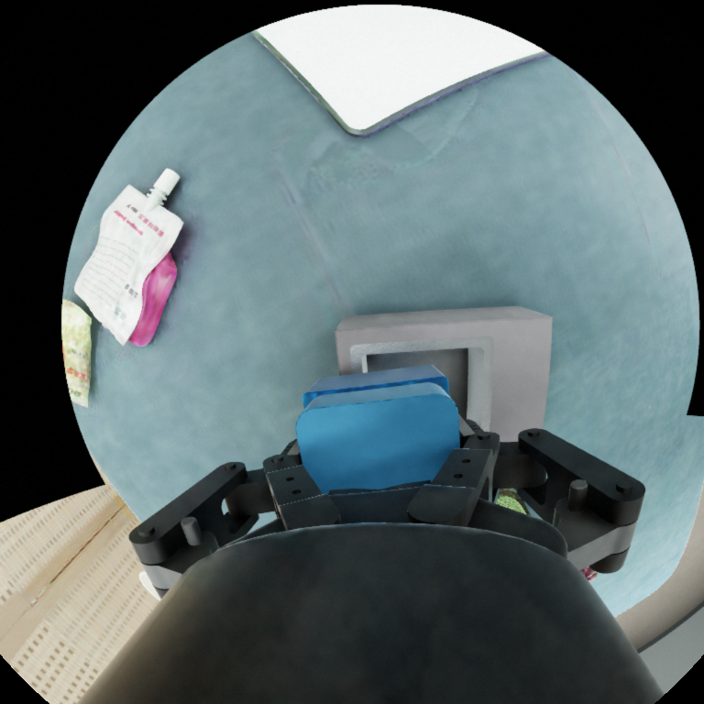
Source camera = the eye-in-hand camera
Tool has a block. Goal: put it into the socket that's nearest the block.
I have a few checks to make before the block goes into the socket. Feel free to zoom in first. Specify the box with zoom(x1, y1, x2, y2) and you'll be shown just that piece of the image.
zoom(160, 220, 560, 620)
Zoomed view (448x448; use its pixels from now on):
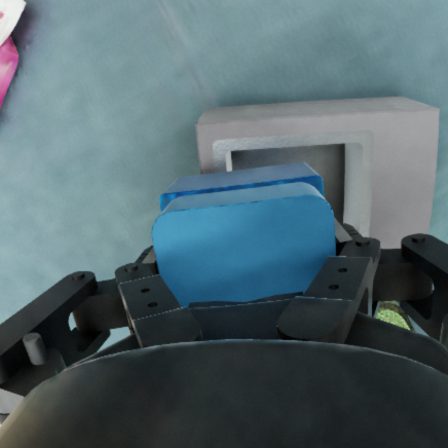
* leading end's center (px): (248, 231)
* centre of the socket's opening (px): (296, 211)
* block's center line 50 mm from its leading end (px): (249, 276)
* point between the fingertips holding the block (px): (249, 247)
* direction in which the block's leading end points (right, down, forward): [0.09, -0.10, 0.99]
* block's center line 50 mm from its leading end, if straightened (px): (246, 293)
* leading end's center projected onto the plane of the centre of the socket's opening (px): (248, 224)

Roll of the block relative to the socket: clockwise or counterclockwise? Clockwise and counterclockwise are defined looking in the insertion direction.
counterclockwise

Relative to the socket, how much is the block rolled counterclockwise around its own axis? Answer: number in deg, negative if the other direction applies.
3

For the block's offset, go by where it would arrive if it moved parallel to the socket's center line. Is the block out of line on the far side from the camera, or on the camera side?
On the far side from the camera, 4 mm.

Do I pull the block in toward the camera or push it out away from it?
Pull it in toward the camera, 4 mm.

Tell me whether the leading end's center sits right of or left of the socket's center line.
left

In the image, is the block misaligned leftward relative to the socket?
Yes

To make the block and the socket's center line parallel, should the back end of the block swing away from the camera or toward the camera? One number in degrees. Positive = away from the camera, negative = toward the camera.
8

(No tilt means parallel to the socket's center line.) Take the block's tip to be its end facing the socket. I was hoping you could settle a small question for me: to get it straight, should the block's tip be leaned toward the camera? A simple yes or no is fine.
Yes
